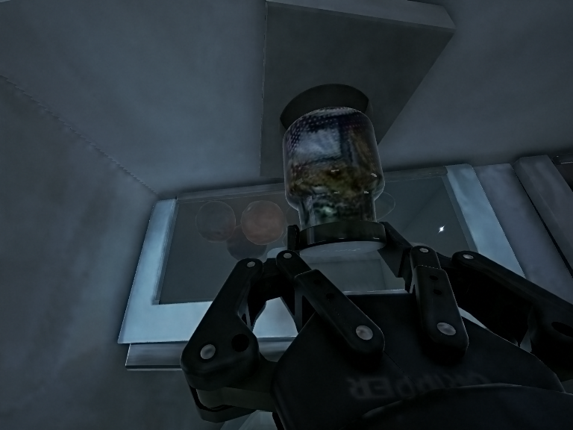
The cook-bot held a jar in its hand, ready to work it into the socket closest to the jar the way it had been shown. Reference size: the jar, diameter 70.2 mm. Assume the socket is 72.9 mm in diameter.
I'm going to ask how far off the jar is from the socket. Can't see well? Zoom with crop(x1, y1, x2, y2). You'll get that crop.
crop(160, 40, 440, 320)
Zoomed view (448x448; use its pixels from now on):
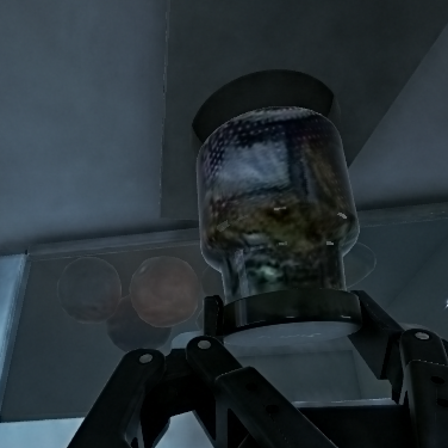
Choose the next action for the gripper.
Swing the jar's back end 6.9° nearer to the camera, pivoting on its leading end. Shift the jar 5.2 mm nearer to the camera. Then push it straight in.
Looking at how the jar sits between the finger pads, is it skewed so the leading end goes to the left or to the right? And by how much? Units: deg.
0.4° left
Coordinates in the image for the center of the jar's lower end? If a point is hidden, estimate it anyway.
(265, 155)
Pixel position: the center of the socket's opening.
(263, 139)
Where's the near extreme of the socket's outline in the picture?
(254, 72)
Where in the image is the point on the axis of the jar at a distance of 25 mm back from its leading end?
(271, 199)
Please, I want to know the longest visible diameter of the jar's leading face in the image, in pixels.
140
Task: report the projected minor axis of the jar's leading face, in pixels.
85
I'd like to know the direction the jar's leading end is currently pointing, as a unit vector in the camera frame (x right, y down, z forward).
[-0.05, -0.95, 0.32]
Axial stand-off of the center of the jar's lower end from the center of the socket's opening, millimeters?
5.8 mm
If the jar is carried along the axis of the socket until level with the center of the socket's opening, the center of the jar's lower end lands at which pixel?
(264, 146)
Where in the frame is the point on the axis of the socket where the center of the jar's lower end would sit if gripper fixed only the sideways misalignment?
(264, 148)
